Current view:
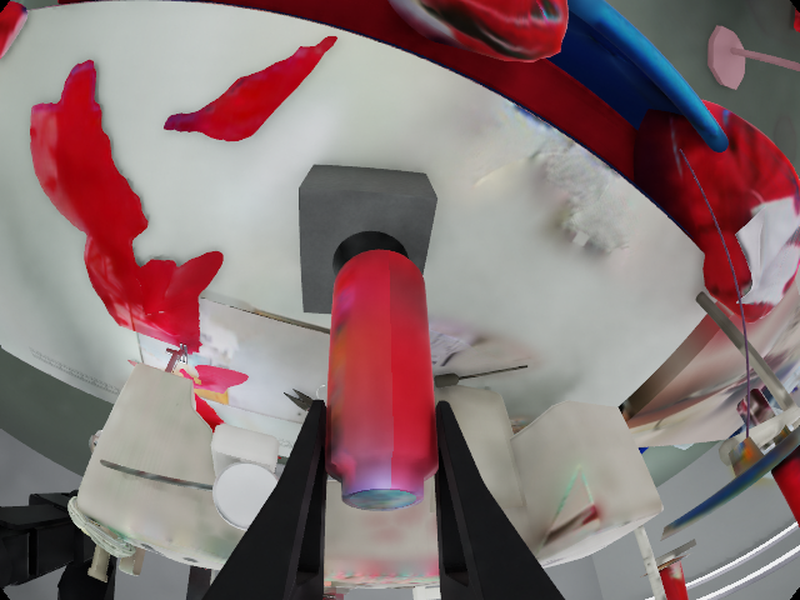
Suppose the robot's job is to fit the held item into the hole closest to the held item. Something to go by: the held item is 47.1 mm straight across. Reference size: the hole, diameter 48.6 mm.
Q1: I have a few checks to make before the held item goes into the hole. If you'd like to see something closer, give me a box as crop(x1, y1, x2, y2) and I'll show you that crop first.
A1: crop(150, 180, 560, 590)
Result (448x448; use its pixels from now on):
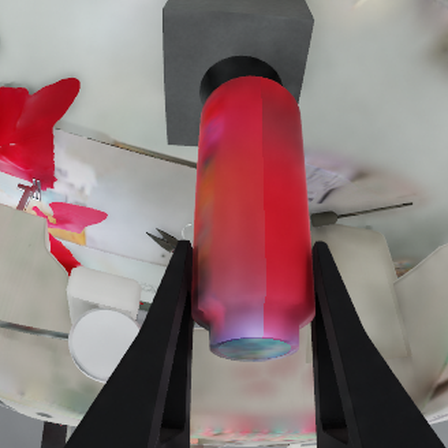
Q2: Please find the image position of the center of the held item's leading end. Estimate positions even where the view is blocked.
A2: [250, 116]
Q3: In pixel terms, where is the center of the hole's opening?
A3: [241, 93]
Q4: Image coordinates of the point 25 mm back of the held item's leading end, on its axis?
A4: [251, 150]
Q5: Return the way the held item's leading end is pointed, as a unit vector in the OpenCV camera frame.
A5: [-0.05, -0.62, 0.78]
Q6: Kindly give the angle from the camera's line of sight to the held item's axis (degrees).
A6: 36
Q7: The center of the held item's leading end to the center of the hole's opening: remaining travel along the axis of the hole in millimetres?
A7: 38.1 mm
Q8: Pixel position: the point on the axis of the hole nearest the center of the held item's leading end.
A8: [240, 134]
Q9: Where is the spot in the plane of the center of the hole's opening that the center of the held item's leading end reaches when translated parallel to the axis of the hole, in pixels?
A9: [249, 77]
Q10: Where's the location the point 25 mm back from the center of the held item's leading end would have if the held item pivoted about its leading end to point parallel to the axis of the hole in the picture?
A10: [251, 150]
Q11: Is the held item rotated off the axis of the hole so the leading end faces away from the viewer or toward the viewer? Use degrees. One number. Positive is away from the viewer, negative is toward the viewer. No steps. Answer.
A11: 0
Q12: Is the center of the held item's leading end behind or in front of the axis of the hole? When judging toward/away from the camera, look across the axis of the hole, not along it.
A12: in front
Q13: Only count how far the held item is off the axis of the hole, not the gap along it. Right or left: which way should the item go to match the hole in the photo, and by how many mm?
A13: Left, 4.9 mm
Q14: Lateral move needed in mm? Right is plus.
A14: -4.9 mm
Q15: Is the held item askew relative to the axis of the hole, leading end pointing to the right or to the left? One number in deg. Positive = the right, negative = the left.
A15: 1
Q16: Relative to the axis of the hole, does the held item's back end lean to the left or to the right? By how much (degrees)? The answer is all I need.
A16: 1° left
